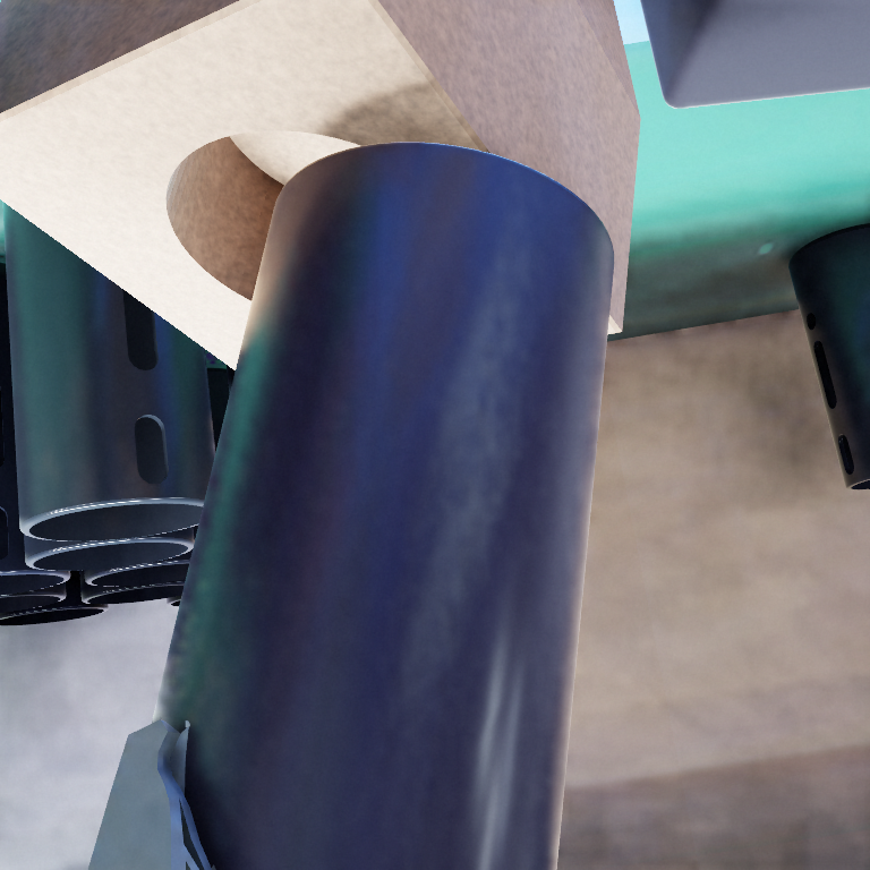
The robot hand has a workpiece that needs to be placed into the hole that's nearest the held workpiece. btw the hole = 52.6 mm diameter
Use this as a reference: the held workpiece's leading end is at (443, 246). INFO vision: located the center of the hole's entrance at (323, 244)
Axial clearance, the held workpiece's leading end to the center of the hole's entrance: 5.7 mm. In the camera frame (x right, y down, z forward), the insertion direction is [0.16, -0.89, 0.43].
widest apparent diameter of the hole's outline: 320 px
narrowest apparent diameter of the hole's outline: 184 px
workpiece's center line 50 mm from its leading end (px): (390, 564)
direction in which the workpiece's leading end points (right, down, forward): [0.15, -0.93, 0.34]
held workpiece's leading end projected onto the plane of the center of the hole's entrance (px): (448, 217)
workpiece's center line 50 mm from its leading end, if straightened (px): (385, 554)

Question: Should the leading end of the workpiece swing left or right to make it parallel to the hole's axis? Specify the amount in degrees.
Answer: right, 2°

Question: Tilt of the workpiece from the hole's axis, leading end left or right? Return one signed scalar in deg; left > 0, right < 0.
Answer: 2

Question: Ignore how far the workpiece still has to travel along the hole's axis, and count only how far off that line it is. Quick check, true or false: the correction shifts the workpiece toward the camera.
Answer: False

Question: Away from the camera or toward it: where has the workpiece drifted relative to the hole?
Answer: Toward it

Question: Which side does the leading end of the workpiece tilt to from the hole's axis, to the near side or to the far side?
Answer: near side

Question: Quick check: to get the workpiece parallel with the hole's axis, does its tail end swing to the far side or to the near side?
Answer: near side

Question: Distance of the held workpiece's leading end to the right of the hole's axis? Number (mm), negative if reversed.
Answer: 18.8
